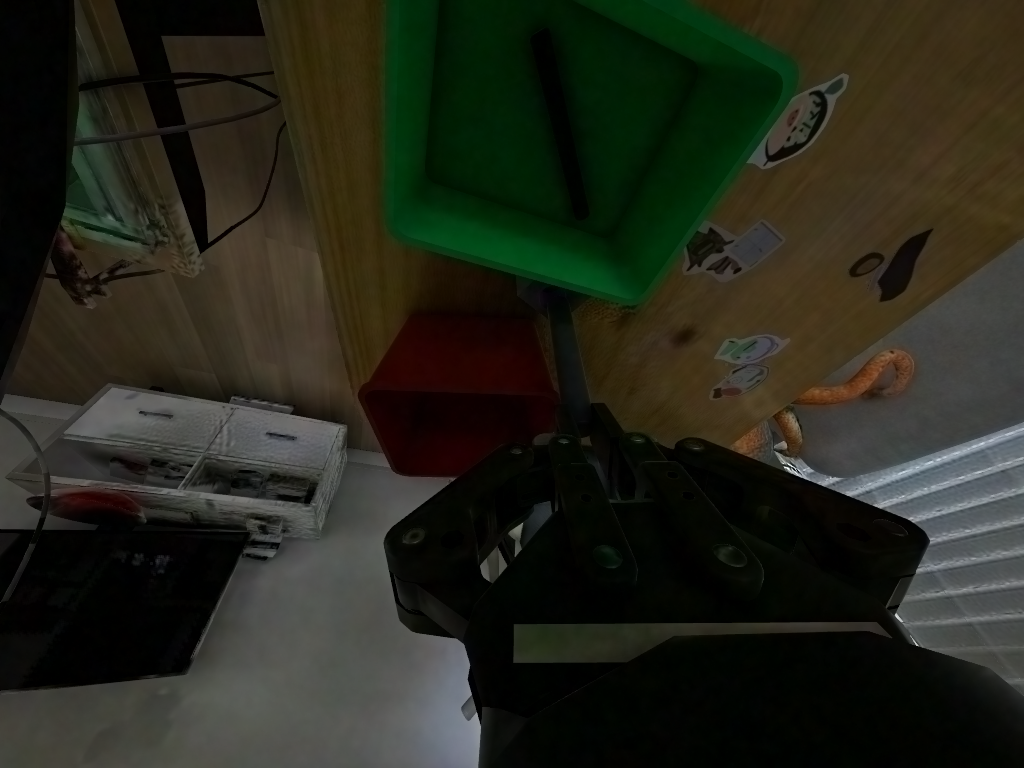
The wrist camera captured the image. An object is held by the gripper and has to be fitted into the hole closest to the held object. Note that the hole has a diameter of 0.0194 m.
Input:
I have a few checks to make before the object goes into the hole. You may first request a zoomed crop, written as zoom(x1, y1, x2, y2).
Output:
zoom(500, 260, 610, 370)
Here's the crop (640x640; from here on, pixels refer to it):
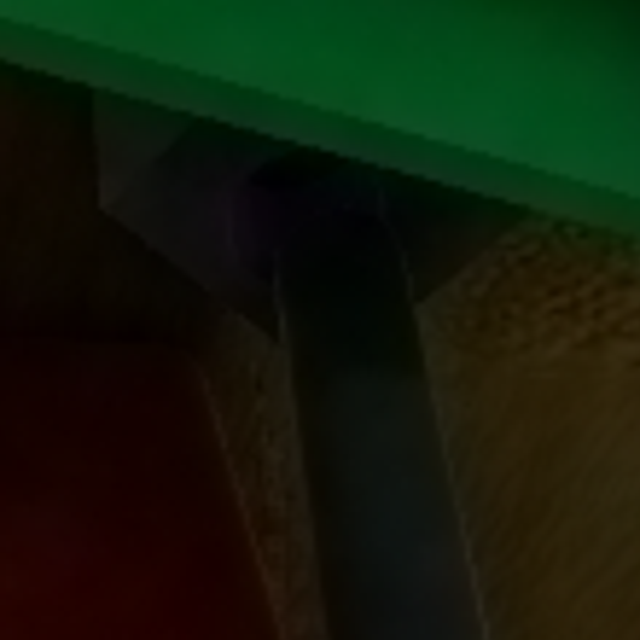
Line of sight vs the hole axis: 35 deg
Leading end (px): (336, 256)
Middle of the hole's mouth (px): (306, 221)
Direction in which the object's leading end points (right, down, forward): [-0.02, -0.77, 0.64]
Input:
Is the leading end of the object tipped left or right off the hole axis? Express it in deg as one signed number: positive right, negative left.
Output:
+1
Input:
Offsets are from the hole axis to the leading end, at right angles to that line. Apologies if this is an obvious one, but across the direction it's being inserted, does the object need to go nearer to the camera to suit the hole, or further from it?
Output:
nearer
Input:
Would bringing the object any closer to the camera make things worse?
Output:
No
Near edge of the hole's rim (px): (292, 151)
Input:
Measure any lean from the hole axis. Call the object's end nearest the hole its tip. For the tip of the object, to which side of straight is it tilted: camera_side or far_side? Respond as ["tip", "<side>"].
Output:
["tip", "camera_side"]
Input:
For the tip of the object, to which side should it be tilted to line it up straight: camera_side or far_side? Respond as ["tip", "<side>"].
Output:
["tip", "far_side"]
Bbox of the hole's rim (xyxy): [226, 150, 387, 287]
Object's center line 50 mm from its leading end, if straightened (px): (392, 535)
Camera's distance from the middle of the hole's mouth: 23.8 cm
